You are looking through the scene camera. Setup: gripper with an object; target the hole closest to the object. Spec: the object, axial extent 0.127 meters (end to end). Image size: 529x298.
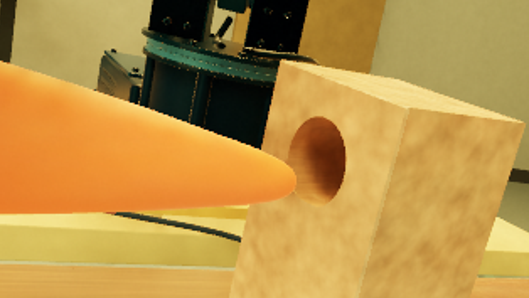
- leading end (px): x=294, y=182
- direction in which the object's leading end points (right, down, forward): [0.87, 0.10, 0.49]
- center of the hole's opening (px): x=315, y=161
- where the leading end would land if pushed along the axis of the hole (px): x=325, y=183

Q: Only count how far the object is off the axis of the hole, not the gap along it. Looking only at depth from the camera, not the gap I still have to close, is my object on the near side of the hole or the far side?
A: It's on the near side.

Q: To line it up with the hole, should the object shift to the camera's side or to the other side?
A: the other side
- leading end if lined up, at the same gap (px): x=285, y=160

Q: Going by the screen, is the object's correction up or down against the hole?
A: The correction is up on the screen.

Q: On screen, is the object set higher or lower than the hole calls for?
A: lower
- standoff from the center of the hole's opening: 8.0 mm

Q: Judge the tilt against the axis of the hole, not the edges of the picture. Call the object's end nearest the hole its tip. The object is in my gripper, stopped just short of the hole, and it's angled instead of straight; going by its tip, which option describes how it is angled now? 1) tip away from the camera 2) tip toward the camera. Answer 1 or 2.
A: 2

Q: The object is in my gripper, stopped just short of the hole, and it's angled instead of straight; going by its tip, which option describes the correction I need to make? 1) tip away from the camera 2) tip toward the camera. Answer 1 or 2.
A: 1

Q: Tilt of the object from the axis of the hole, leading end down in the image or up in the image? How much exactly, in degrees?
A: down, 5°
